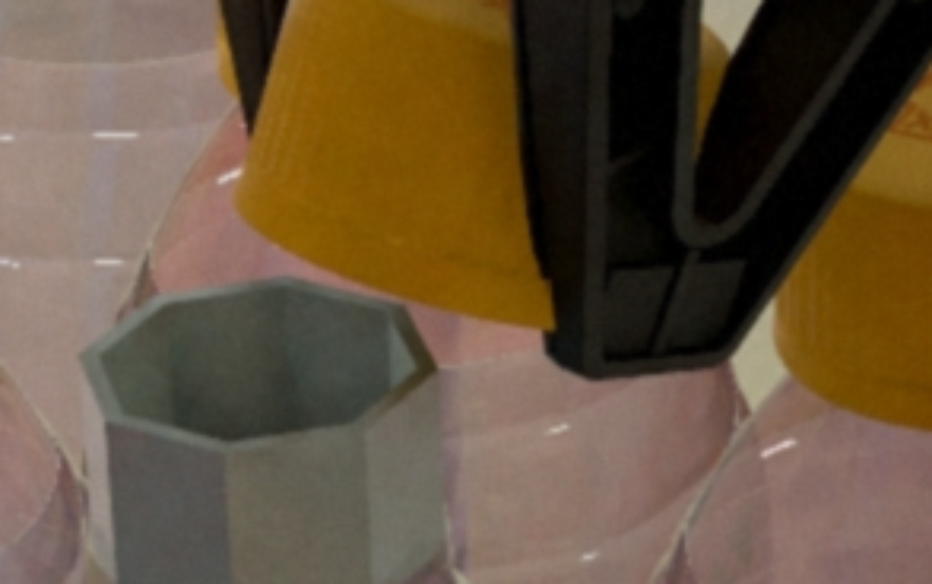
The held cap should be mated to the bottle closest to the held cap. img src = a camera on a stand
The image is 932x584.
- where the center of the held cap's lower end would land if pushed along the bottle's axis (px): [457, 385]
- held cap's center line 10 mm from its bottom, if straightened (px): [446, 122]

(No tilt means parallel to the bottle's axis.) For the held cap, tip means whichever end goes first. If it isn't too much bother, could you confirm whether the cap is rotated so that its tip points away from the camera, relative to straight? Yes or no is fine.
No

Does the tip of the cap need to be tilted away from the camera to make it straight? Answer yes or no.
yes
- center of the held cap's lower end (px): [452, 252]
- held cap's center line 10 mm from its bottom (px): [489, 115]
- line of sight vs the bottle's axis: 61 degrees
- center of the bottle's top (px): [256, 361]
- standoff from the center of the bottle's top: 10.6 mm

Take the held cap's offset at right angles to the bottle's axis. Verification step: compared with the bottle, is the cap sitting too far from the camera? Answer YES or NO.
NO

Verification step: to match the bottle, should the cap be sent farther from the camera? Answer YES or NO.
YES
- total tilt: 21 degrees
